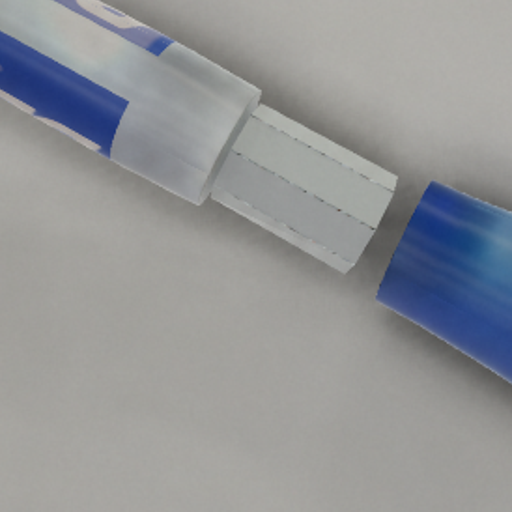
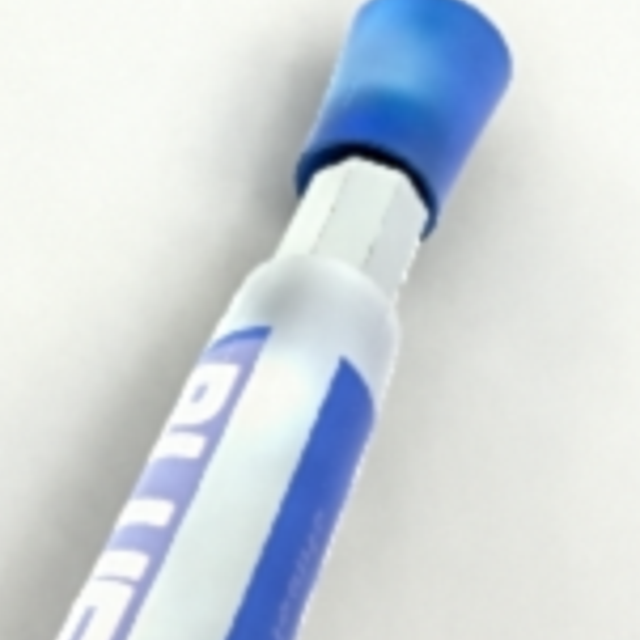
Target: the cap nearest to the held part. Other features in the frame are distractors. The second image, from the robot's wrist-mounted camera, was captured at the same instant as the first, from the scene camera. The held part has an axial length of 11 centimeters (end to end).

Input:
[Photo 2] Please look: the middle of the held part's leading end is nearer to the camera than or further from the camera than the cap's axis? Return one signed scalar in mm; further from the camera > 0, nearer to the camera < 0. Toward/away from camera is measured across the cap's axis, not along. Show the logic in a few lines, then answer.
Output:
Photo 2: leading end at (366, 211), cap at (365, 195)
Photo 1: leading end at (371, 225), cap at (404, 239)
Let g be the gap along the axis, d the offset away from photo 2's camera, and s the offset to the right in photo 2
s ≈ 0.7 mm
In photo 2 it looks 1.5 mm out along the axis: 0.74 g + 0.67 d = 1.5
In photo 1 it looks 4.0 mm out along the axis: 1.0 g - 0.05 d + 0.01 s = 4.0
Solving: g = 3.9 mm, d = -2.1 mm
So: -2.1
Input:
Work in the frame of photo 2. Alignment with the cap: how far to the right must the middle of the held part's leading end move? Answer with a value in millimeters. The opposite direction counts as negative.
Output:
-0.7
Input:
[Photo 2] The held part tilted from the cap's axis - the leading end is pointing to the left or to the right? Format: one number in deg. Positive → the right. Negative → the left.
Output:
0
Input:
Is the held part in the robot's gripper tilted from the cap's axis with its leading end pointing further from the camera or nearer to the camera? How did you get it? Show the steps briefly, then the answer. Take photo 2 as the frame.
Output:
If it were straight, the held part would be seen about 48° from end-on
It's seen about 37° from end-on
Its back end leans 48 - 37 = 11° nearer to the camera, so its leading end points further from the camera
So: further
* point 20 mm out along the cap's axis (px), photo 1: (255, 165)
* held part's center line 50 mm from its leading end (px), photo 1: (19, 31)
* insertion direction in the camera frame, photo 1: [0.84, 0.40, -0.37]
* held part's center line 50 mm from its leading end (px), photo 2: (218, 549)
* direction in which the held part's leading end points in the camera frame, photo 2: [0.29, -0.58, 0.76]
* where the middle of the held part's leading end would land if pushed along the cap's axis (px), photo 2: (377, 186)
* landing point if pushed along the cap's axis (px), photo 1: (402, 241)
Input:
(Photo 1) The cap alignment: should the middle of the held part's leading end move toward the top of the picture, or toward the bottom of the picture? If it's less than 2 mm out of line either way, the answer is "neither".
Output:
neither
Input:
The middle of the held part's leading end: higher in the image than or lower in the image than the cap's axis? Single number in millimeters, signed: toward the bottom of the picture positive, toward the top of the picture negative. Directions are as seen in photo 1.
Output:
0.2
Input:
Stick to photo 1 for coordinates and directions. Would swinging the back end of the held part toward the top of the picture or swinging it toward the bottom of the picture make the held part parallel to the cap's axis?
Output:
down
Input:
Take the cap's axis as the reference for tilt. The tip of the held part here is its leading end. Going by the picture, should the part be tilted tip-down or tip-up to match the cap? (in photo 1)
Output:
tip-up
